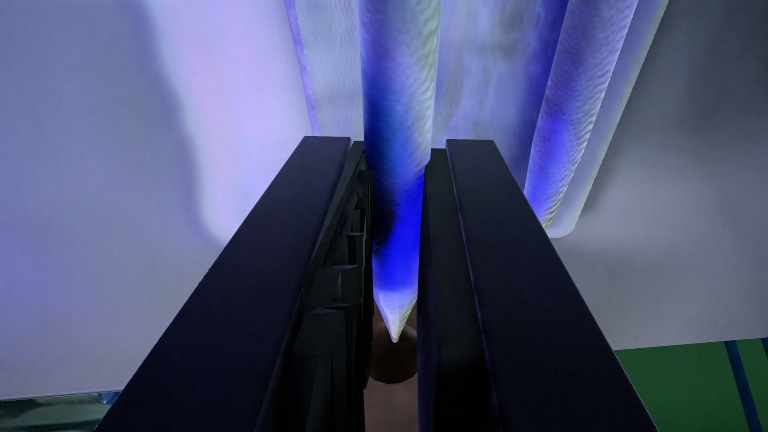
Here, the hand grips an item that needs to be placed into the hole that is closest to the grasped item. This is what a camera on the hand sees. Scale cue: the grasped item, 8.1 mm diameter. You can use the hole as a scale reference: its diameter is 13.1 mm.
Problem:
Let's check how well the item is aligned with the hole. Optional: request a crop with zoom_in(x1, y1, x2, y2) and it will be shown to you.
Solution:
zoom_in(320, 270, 480, 430)
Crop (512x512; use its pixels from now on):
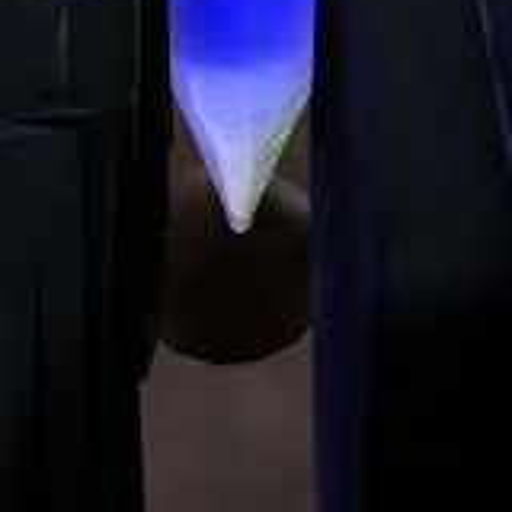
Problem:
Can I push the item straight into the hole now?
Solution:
Yes. It's lined up and straight, so slide it straight in.
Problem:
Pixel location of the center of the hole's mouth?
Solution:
(228, 261)
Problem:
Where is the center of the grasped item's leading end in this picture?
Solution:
(239, 223)
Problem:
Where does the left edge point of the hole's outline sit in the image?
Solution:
(119, 264)
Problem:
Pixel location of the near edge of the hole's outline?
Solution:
(231, 365)
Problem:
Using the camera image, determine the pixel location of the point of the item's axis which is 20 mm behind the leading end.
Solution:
(241, 58)
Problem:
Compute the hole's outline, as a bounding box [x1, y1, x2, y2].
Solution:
[121, 164, 334, 364]
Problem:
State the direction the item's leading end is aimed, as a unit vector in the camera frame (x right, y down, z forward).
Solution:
[0.01, 0.60, 0.80]
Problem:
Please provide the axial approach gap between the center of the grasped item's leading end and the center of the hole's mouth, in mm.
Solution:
1.7 mm
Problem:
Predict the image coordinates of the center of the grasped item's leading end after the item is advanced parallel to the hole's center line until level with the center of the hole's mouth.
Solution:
(240, 235)
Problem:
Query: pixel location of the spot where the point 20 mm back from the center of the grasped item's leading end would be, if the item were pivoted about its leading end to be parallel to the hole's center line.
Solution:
(235, 57)
